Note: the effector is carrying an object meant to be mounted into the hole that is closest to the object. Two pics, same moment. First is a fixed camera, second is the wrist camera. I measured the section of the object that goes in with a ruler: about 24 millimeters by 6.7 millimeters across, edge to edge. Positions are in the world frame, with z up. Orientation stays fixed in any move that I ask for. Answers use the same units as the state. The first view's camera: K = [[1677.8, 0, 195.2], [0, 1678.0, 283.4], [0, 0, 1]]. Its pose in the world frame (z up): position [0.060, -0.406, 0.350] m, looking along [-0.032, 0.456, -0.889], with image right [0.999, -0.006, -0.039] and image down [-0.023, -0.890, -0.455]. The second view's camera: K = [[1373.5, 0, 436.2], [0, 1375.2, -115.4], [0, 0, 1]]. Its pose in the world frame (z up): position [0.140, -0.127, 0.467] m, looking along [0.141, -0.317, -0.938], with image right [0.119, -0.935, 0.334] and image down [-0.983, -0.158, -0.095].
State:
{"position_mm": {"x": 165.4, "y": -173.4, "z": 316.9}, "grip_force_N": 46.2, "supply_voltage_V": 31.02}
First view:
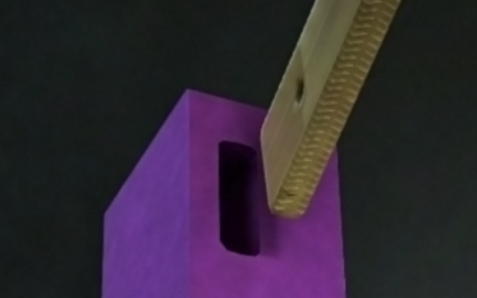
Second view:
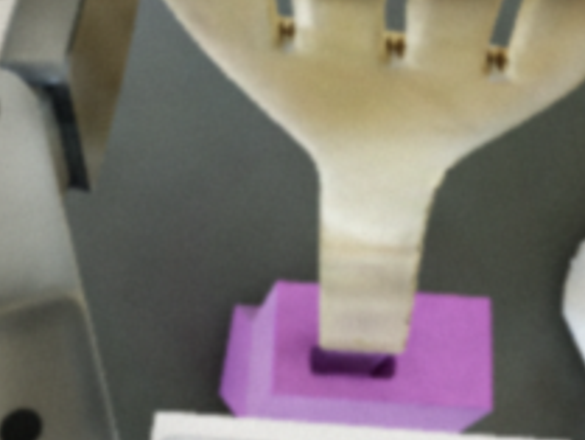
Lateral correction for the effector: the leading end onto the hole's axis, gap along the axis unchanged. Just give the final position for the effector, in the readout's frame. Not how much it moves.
{"x": 161.9, "y": -172.6, "z": 318.5}
